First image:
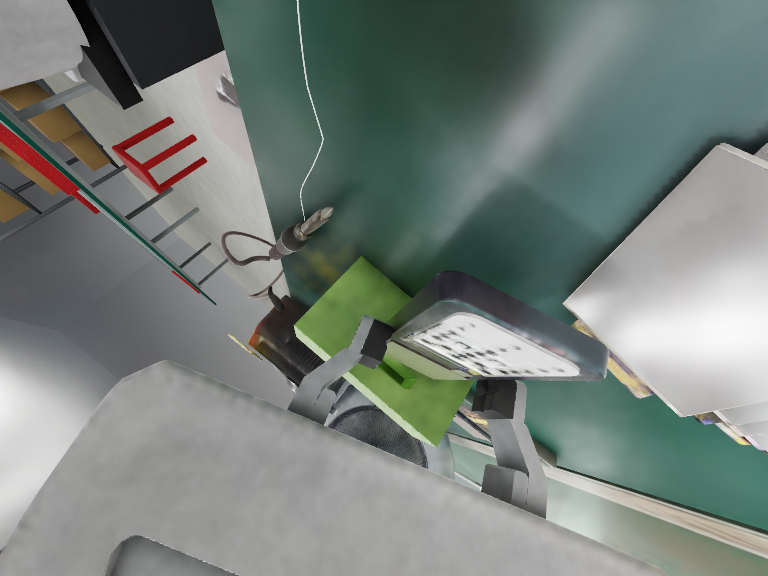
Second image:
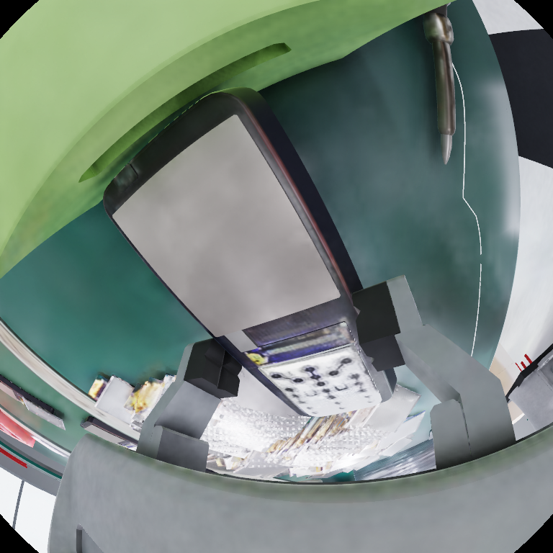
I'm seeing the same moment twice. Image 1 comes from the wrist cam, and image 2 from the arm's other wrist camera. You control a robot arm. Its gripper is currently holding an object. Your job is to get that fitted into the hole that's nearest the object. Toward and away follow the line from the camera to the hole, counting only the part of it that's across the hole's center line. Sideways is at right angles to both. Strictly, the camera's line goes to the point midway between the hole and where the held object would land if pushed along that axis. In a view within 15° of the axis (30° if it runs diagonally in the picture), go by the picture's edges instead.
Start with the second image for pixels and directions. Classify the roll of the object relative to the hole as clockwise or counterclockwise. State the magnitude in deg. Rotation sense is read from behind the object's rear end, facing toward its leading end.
Counterclockwise, 14°
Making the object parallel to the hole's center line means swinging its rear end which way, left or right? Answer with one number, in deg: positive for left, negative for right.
1
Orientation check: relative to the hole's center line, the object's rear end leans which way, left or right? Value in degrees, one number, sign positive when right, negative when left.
1
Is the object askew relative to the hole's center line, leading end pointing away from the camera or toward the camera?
Away
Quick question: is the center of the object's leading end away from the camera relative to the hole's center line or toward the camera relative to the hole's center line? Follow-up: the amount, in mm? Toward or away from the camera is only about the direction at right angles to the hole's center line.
Away, 11 mm
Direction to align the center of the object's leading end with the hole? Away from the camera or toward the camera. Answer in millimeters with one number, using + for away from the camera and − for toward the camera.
-11
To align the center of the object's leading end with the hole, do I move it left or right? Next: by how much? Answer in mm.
Right, 8 mm
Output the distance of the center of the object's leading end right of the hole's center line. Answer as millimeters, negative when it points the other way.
-8
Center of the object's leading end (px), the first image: [403, 357]
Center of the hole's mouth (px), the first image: [383, 359]
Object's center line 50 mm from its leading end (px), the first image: [427, 351]
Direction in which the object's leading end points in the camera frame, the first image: [-0.18, 0.30, 0.94]
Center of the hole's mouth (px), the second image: [176, 103]
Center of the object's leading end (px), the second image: [156, 138]
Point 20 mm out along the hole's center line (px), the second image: [226, 182]
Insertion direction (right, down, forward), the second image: [-0.46, -0.72, -0.52]
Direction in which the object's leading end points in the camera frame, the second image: [-0.50, -0.73, -0.47]
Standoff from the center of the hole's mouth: 2 mm
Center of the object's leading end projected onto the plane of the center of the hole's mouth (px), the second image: [152, 131]
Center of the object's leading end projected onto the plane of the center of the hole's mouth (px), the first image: [402, 357]
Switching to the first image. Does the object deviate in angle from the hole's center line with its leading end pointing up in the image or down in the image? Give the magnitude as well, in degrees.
0°
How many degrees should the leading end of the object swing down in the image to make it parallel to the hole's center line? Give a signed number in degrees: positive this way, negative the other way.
0
